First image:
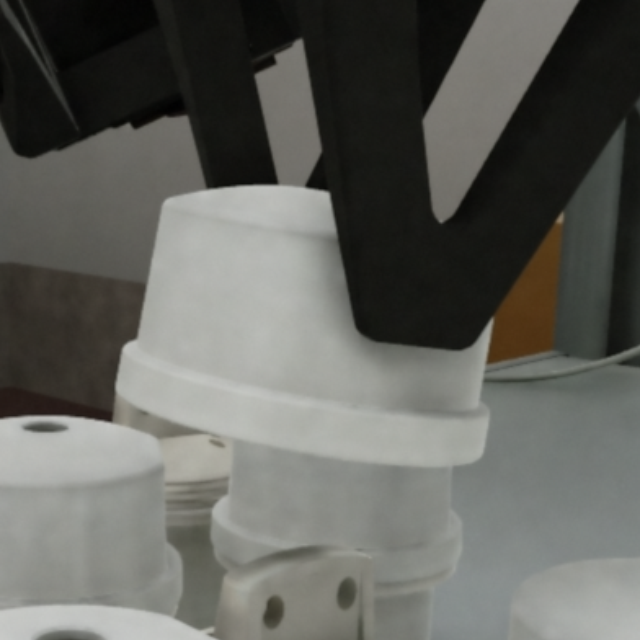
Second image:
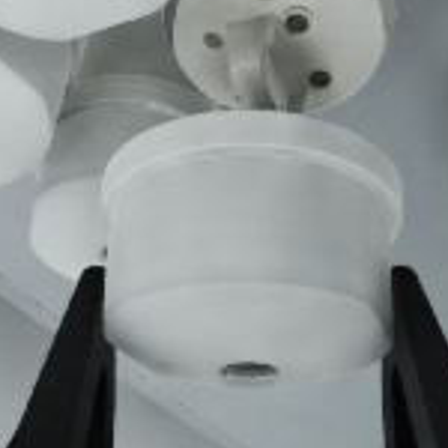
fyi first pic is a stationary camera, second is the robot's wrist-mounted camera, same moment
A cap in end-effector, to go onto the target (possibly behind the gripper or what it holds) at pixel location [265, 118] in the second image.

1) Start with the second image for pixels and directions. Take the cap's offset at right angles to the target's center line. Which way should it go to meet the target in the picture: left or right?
Right
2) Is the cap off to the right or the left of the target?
It's off to the left.
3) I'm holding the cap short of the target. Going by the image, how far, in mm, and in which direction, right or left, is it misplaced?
2.1 mm, left
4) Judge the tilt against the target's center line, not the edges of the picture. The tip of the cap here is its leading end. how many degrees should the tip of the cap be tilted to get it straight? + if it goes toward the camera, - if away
-9°
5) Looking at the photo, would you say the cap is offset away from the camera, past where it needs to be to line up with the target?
No
